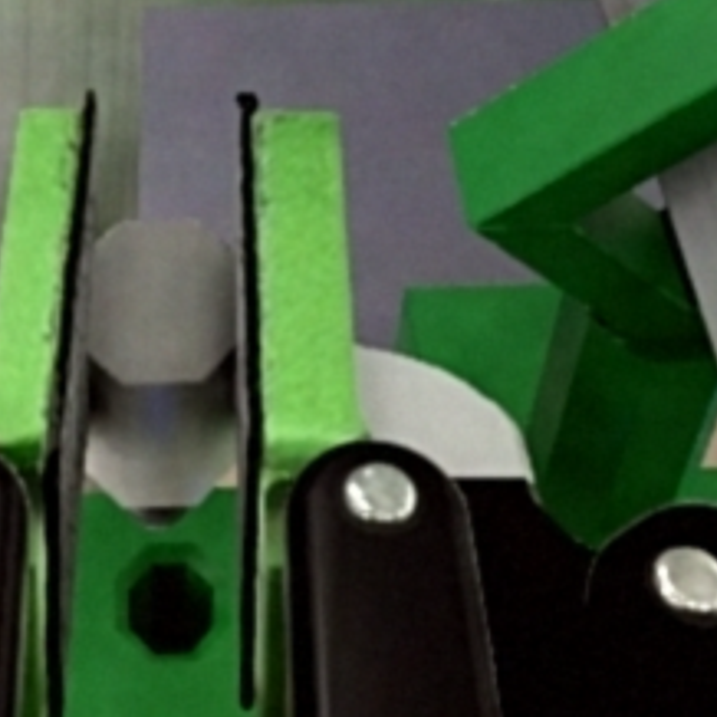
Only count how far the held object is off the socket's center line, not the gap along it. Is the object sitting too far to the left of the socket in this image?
Yes
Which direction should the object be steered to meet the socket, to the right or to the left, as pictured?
It should be steered to the right.
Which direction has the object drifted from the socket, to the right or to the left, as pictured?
It has drifted to the left.
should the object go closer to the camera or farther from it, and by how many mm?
closer to the camera, 1.5 mm
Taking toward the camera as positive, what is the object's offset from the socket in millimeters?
-1.5 mm
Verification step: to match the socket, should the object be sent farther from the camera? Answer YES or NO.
NO
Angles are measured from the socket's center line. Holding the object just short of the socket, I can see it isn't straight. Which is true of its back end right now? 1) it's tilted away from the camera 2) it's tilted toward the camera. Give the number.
2
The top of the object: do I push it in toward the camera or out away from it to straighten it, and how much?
Out away from the camera, 2 degrees
